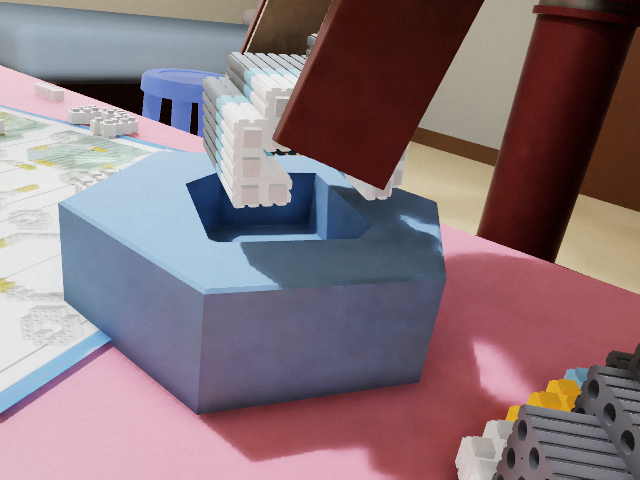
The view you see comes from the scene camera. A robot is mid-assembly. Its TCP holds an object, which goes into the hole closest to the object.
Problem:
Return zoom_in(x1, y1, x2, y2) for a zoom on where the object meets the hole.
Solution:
zoom_in(110, 0, 470, 360)
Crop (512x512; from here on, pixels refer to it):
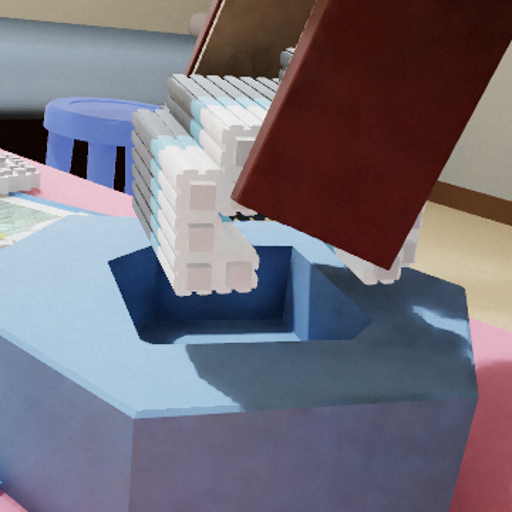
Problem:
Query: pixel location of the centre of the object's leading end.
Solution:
(264, 234)
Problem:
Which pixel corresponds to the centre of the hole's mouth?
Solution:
(232, 285)
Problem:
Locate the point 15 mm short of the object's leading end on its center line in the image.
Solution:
(271, 145)
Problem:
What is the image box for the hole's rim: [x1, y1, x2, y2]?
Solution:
[108, 243, 371, 344]
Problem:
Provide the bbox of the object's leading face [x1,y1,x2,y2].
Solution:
[132, 190, 409, 299]
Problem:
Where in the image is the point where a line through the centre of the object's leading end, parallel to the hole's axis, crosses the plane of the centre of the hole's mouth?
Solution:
(256, 301)
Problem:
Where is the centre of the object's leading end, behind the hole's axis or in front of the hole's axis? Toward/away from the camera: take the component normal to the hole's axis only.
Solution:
in front
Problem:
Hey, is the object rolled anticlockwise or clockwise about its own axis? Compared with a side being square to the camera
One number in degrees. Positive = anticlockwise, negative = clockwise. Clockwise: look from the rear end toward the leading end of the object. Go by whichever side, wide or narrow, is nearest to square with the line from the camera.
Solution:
20
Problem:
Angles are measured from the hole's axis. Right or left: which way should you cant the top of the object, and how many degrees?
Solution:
Right, 2 degrees
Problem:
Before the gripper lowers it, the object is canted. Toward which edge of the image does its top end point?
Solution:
Left
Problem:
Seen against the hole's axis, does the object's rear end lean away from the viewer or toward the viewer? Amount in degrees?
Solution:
4 degrees toward
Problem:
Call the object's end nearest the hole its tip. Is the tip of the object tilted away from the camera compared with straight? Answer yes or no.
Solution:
yes
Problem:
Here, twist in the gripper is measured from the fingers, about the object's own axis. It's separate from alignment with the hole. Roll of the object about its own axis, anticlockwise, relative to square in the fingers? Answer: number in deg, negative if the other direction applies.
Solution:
1
